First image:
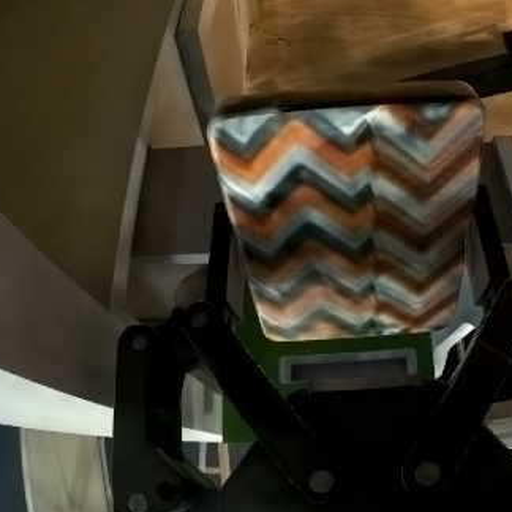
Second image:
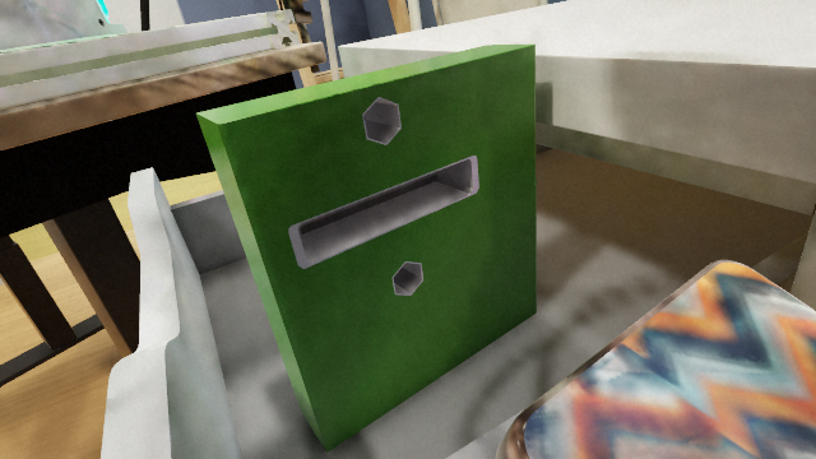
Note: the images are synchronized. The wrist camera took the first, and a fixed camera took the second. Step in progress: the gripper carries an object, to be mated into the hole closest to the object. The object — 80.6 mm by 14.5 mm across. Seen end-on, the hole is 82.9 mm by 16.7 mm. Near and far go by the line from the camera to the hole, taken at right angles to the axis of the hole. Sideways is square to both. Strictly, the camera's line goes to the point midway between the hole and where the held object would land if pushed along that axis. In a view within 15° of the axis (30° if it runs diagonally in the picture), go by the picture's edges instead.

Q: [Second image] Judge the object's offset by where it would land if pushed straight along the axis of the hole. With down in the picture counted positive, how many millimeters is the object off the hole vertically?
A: 5.2 mm
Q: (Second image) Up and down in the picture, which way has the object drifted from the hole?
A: Down
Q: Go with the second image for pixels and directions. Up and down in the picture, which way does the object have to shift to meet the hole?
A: Up
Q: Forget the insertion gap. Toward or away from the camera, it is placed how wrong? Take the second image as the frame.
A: Too much toward the camera
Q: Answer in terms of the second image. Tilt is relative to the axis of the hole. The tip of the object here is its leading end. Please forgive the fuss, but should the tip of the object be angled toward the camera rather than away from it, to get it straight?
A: No
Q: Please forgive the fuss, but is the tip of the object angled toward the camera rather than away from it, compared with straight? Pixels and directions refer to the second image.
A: Yes
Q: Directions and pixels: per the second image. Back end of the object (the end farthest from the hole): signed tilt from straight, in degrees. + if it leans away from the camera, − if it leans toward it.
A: 15°
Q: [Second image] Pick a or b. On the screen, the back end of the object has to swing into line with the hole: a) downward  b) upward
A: b
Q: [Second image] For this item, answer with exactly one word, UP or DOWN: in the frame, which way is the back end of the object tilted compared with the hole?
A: DOWN
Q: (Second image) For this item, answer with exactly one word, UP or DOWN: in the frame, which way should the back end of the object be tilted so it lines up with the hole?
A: UP
